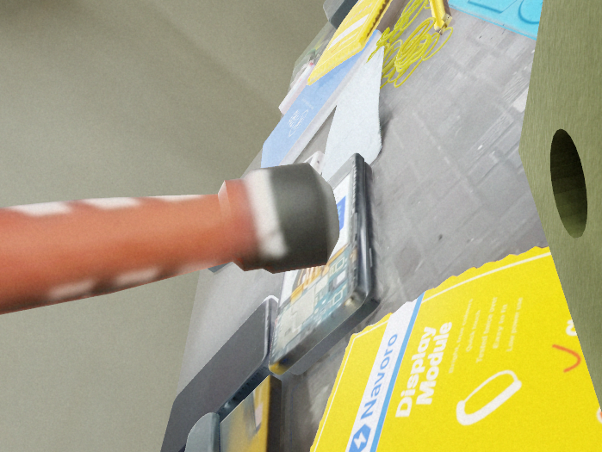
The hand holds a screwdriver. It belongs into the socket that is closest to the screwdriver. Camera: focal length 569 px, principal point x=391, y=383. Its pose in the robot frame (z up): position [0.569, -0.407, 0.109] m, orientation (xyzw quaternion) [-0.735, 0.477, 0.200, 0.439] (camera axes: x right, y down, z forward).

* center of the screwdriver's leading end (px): x=334, y=212
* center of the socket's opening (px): x=567, y=185
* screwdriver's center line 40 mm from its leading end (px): x=50, y=253
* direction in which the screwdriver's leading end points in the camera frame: [0.96, -0.20, 0.19]
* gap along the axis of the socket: 3.47 cm
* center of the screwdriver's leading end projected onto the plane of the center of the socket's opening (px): x=559, y=153
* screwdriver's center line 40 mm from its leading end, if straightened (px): x=86, y=277

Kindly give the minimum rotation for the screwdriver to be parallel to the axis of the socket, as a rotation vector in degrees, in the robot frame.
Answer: [-11, -6, -8]

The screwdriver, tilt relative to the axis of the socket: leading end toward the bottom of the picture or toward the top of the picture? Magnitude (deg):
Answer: down, 6°

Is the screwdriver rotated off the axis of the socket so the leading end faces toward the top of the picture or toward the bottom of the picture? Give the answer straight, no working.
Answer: down

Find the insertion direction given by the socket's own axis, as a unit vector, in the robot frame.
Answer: [0.65, -0.52, -0.55]

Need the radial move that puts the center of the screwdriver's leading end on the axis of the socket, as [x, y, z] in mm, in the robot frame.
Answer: [-3.6, -1.4, -2.9]

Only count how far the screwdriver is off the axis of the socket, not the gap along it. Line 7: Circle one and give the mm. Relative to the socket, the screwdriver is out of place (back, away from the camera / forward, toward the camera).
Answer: Back, away from the camera, 1.4 mm

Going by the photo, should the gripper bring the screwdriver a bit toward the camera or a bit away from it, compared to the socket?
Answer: A bit toward the camera, 1.4 mm.

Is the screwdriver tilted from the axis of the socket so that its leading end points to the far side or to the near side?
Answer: far side

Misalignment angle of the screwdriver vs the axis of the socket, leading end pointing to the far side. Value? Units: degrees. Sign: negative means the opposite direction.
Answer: +13
